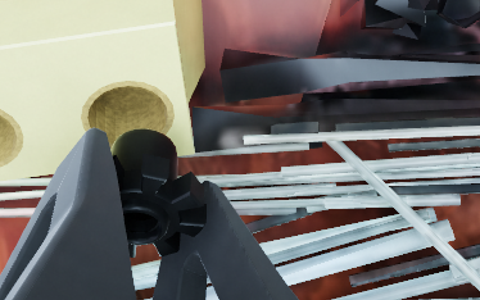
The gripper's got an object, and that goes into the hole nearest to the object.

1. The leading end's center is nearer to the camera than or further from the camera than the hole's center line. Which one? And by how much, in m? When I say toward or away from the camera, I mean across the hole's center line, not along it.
Nearer, 0.0022 m
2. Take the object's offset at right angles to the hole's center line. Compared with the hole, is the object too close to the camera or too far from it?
Too close
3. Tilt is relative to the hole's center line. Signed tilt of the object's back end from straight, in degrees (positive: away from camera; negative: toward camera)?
+3°
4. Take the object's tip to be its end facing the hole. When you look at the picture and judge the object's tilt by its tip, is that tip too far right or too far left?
The tip is too far right.
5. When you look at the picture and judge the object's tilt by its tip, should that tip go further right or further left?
The tip should go further left.
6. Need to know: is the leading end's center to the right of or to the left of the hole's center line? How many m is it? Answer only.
Right, 0.0034 m
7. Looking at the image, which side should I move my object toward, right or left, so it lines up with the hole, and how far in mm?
Left, 3.4 mm
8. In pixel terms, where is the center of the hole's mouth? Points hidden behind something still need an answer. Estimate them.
x=128, y=116
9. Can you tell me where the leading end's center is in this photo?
x=144, y=148
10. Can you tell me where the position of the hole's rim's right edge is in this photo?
x=168, y=114
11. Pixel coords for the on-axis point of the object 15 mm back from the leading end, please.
x=139, y=206
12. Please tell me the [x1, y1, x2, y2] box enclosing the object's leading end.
[112, 125, 177, 169]
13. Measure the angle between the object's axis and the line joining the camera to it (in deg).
48°
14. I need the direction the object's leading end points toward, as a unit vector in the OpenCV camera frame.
[0.05, -0.60, 0.80]
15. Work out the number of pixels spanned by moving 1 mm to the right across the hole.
4.4
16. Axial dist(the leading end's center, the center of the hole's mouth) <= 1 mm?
No
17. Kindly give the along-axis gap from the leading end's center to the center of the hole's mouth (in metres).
0.0125 m
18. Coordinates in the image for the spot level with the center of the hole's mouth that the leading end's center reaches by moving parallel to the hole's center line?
x=142, y=108
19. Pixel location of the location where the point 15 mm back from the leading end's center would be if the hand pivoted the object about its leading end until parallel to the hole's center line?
x=148, y=203
